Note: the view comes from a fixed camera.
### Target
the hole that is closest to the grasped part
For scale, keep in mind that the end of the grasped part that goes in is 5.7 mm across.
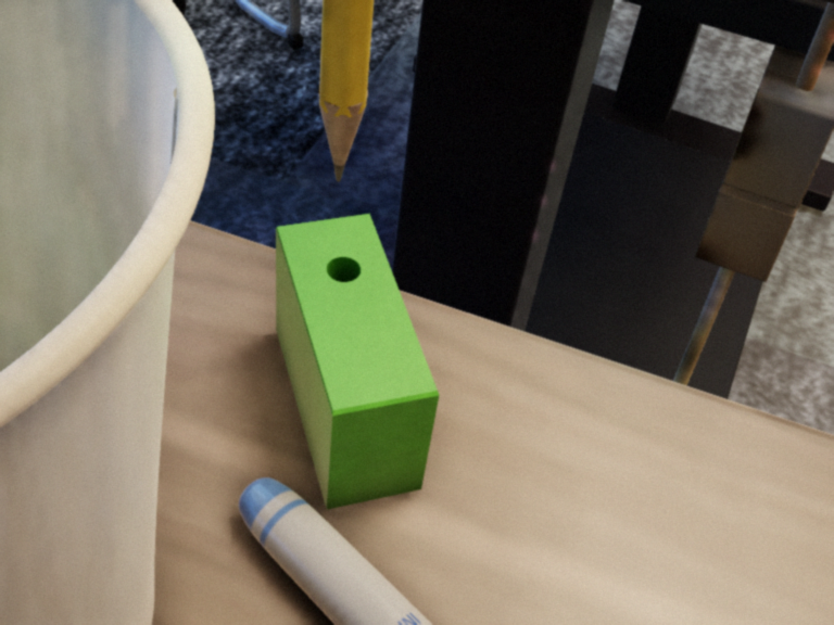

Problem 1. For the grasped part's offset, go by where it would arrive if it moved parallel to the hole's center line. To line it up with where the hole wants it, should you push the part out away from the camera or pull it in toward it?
Push out

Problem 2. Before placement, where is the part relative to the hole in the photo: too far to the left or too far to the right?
It's too far to the left.

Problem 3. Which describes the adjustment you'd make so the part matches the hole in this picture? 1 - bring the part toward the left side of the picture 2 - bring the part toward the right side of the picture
2
